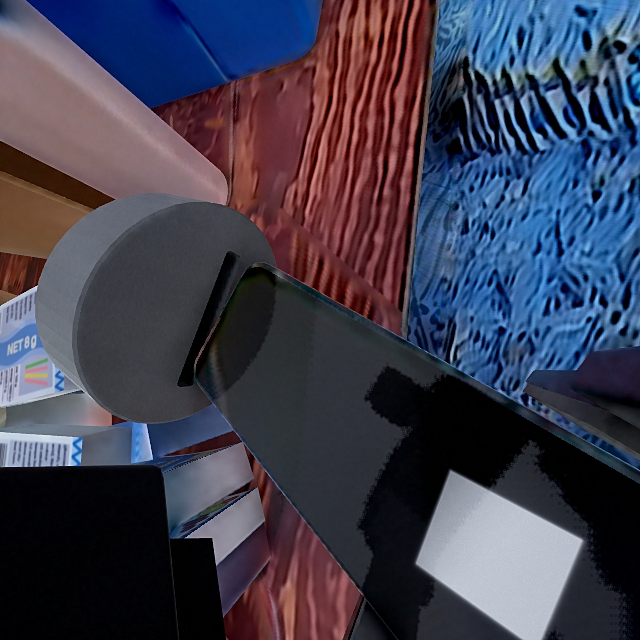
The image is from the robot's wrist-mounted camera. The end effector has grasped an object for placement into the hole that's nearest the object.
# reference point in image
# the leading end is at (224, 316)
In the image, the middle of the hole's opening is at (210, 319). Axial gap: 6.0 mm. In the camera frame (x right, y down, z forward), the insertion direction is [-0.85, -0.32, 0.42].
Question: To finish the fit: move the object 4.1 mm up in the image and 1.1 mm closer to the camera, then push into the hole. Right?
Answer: No. That move goes the wrong way. Swing the object's rear end 13° up in the image, pivoting on its leading end. Twist it 3° clockwise, as seen from its rear end. Shift the object 4.1 mm down in the image and 1.1 mm closer to the camera. Then guide it straight in.
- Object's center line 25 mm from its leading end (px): (259, 346)
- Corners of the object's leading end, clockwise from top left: (246, 263), (258, 268), (205, 364), (190, 364)
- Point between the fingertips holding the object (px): (468, 515)
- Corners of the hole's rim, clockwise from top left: (227, 249), (242, 257), (193, 385), (175, 387)
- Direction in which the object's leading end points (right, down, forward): [-0.74, -0.52, 0.42]
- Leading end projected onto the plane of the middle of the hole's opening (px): (215, 312)
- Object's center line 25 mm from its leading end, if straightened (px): (265, 334)
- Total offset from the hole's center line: 4.3 mm
